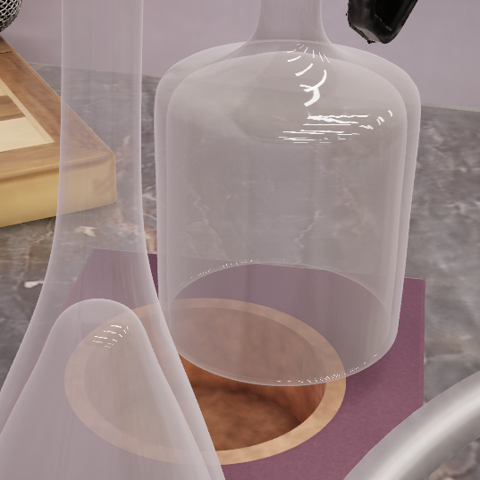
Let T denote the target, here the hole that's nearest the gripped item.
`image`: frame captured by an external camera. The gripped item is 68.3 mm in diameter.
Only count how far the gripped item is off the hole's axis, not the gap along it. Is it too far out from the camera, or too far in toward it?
Too far out from the camera, 8.8 mm.
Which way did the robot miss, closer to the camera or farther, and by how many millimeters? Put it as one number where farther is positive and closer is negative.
+8.8 mm
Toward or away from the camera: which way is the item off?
Away from the camera
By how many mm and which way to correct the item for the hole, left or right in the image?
20.5 mm left
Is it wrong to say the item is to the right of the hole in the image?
No
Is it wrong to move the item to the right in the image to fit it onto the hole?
Yes
